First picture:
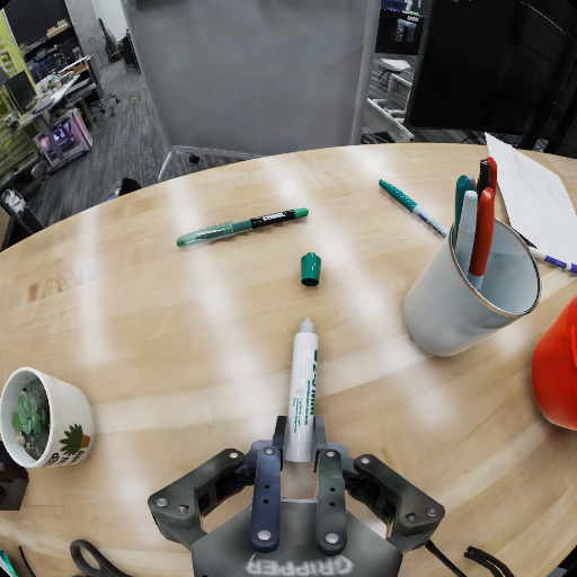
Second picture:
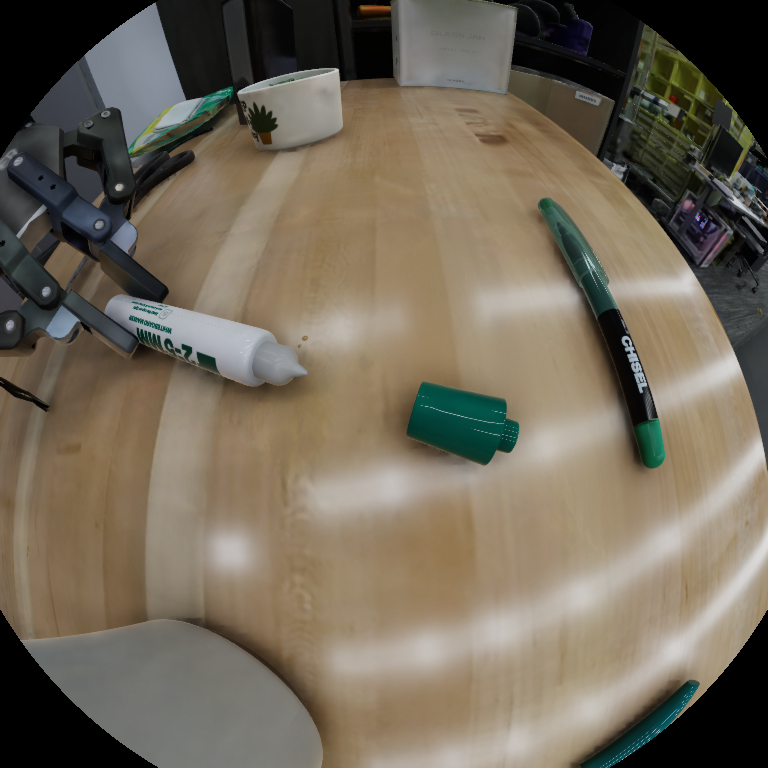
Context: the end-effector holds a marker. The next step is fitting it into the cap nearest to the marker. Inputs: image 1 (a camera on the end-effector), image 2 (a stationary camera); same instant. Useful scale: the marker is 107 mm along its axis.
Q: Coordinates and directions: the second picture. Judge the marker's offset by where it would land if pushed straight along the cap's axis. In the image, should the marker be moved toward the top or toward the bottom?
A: Bottom
